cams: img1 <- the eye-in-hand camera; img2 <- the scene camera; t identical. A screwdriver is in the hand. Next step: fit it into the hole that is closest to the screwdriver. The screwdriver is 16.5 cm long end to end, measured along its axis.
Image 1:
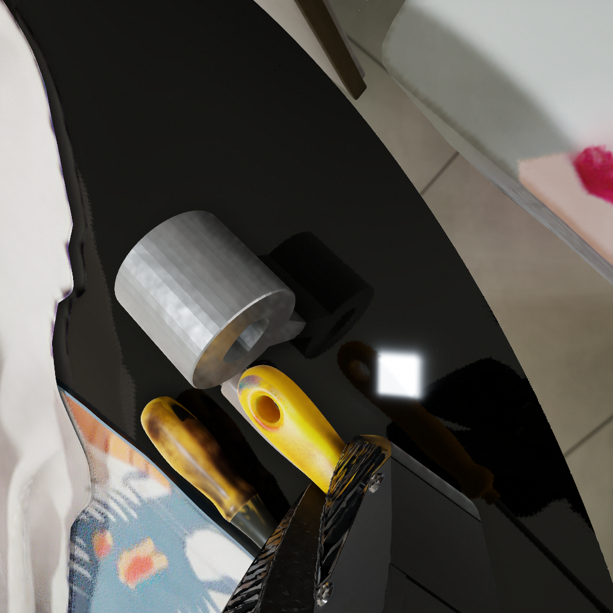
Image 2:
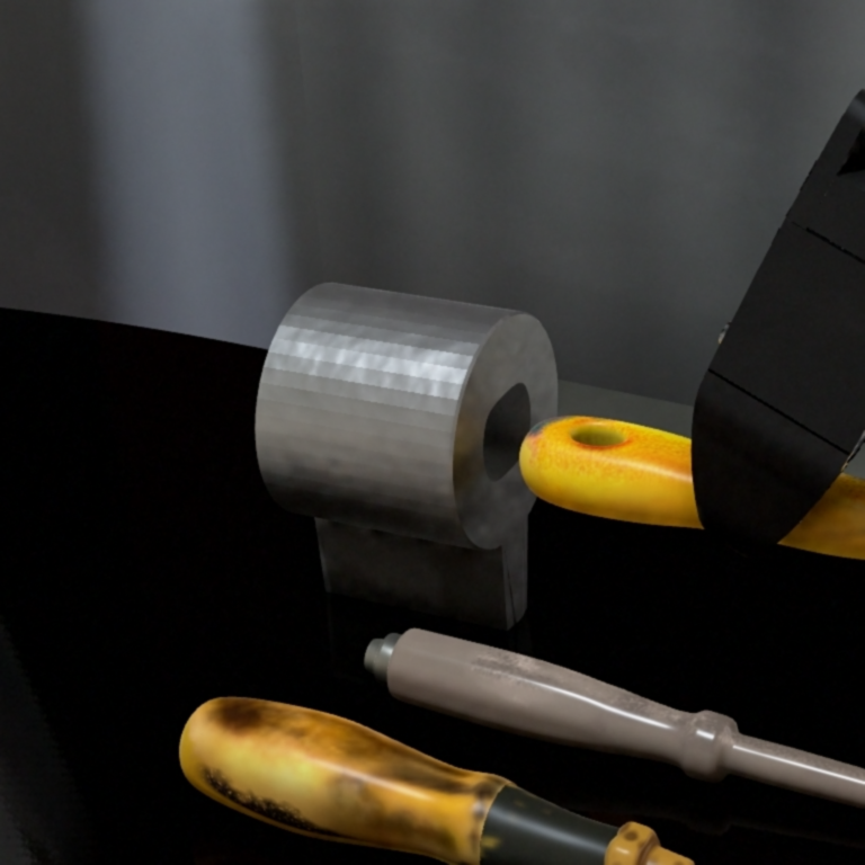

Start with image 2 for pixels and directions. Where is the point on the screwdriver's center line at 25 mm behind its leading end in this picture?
[642, 475]
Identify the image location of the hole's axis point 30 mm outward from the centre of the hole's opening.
[650, 457]
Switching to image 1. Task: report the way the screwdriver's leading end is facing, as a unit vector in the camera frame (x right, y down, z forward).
[-0.68, -0.68, 0.29]
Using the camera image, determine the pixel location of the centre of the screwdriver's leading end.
[245, 371]
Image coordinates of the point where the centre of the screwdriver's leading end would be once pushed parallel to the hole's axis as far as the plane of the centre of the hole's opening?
[232, 357]
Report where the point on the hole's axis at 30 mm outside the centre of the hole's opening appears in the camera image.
[305, 403]
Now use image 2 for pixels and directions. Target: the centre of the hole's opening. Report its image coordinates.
[507, 432]
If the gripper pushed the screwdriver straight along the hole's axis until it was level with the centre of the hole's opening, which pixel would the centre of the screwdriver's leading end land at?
[489, 445]
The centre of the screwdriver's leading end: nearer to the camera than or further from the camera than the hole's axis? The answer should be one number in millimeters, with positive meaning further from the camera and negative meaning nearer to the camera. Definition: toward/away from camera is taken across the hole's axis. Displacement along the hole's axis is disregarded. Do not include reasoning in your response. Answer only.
-7.1
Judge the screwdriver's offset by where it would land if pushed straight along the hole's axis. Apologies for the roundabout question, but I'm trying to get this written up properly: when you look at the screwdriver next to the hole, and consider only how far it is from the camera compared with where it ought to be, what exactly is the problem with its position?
It's too close to the camera
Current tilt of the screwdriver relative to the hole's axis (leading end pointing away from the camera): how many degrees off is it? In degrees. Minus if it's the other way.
0
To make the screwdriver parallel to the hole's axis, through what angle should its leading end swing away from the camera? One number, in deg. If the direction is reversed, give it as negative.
0
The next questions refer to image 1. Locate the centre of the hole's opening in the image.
[246, 341]
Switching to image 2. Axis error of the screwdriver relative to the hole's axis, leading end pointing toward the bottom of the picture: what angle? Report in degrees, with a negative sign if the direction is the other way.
-1
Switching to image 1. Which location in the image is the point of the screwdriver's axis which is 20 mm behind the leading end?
[284, 413]
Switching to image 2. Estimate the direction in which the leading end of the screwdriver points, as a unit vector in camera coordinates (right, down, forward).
[-0.88, -0.17, 0.45]
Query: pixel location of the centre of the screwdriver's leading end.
[521, 451]
